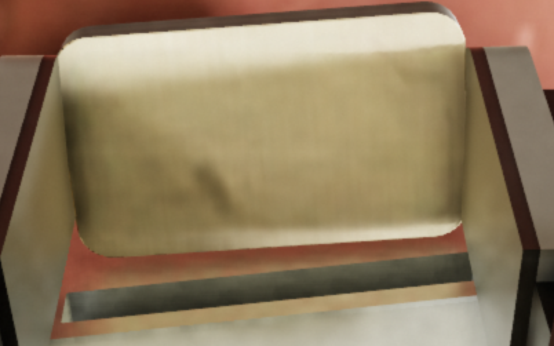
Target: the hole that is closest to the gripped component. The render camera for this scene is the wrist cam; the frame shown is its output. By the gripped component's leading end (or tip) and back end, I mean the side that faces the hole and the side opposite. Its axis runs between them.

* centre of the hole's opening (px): (272, 286)
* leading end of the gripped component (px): (274, 238)
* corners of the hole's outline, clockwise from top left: (66, 292), (472, 251), (486, 279), (60, 323)
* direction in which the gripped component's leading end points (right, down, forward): [0.08, 0.93, 0.37]
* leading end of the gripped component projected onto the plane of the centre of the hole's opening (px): (275, 255)
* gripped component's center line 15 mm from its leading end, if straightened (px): (264, 127)

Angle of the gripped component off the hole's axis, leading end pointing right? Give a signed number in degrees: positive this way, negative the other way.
-0.2

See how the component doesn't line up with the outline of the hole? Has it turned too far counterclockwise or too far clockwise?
clockwise

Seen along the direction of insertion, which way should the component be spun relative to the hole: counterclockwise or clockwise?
It should be spun counterclockwise.

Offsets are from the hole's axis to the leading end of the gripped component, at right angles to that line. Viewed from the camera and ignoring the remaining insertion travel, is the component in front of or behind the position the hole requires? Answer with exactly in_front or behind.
behind

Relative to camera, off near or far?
Far

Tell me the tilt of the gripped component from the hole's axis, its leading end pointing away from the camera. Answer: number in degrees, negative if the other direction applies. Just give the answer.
0.4
